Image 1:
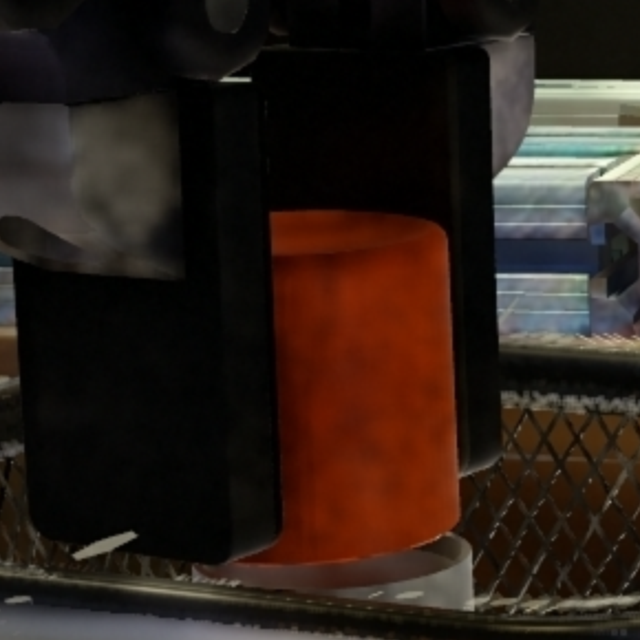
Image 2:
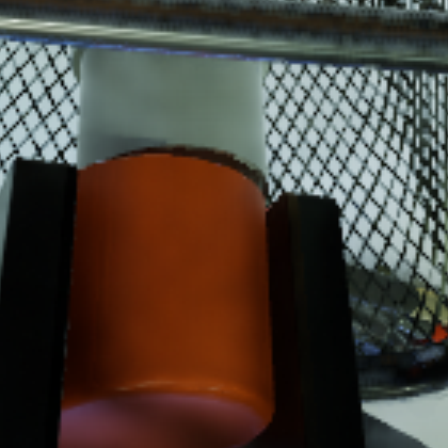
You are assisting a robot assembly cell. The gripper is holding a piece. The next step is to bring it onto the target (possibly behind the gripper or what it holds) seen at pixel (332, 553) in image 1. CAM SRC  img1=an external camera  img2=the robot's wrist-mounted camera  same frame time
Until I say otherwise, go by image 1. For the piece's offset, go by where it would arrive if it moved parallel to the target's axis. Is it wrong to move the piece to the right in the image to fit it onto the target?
No
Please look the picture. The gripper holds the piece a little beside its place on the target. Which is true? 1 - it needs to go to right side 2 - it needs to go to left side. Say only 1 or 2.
1
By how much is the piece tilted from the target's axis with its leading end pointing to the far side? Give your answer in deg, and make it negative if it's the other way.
0.6
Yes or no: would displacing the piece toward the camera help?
No
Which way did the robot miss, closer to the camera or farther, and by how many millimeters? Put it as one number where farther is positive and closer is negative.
-2 mm
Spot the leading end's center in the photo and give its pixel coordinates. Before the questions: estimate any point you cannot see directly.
(298, 525)
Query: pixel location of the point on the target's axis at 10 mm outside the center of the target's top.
(327, 439)
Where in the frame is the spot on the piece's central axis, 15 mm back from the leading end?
(290, 351)
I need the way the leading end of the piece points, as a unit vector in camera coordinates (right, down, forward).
[0.03, 0.98, 0.18]
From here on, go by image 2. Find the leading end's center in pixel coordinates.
(152, 210)
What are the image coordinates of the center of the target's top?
(172, 194)
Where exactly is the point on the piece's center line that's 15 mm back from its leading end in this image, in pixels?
(149, 335)
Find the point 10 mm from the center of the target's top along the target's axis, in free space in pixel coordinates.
(172, 272)
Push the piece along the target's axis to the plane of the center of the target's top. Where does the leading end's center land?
(152, 187)
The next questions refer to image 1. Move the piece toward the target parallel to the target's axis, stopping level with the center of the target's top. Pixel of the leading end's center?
(300, 560)
